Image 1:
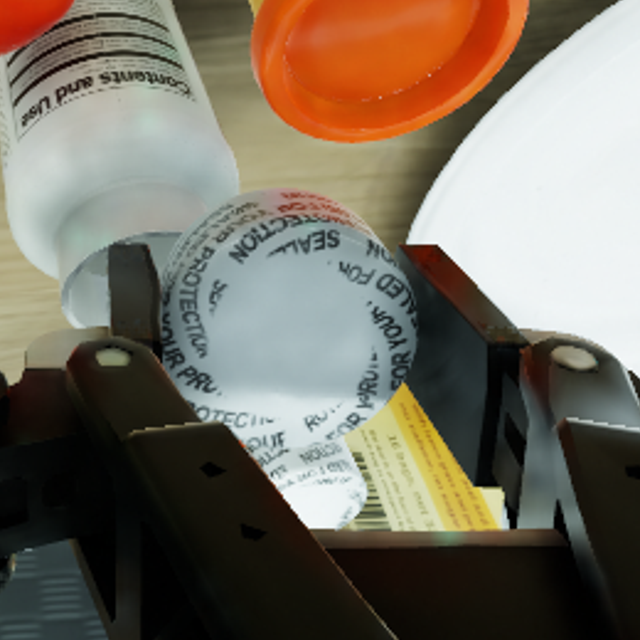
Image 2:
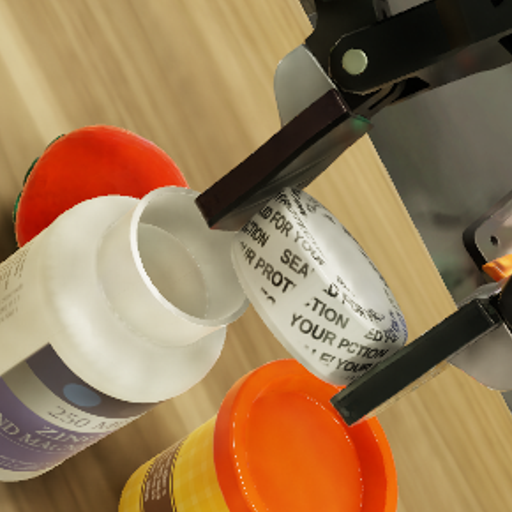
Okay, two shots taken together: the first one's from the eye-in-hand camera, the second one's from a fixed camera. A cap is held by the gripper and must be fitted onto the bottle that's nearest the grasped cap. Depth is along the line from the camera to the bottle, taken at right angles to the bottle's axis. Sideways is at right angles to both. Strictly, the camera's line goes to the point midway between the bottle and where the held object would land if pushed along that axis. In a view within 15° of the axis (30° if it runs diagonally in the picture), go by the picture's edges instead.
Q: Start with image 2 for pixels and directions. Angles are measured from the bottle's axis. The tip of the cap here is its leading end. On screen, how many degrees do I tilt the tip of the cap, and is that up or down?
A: 6°, up

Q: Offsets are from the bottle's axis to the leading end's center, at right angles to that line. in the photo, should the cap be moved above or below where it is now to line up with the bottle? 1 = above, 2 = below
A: 1

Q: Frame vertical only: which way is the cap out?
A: Toward the bottom

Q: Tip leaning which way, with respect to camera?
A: Toward the camera.

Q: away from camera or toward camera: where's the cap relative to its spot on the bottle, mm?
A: away from camera, 4.9 mm
